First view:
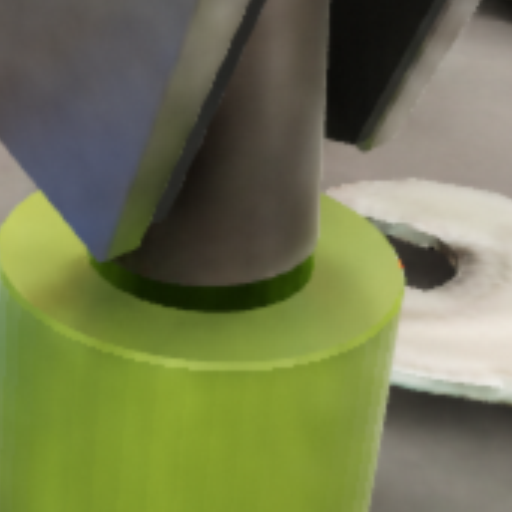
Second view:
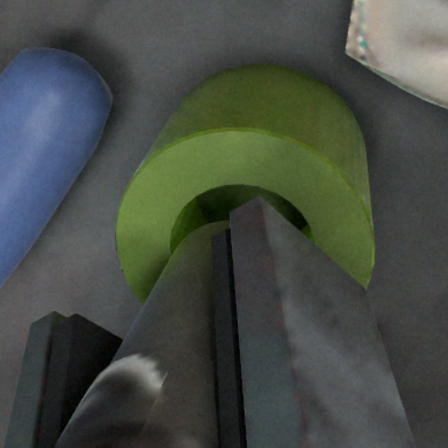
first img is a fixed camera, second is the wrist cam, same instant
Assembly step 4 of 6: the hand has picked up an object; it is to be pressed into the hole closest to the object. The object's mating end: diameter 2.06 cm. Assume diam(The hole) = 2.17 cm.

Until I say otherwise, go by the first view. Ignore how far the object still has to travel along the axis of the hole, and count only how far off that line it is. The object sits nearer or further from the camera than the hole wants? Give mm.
Nearer, 3 mm.

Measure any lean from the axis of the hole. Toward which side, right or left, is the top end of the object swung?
left
